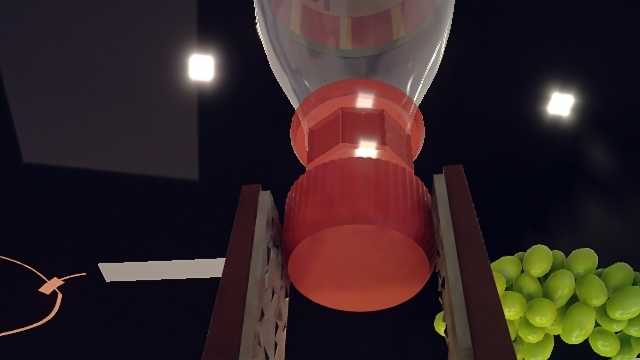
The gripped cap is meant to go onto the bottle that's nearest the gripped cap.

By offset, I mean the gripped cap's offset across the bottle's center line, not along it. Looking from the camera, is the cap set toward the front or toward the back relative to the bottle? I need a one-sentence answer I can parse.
It is set toward the front.
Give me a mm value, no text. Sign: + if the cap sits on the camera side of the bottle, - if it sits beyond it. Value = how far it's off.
2.2
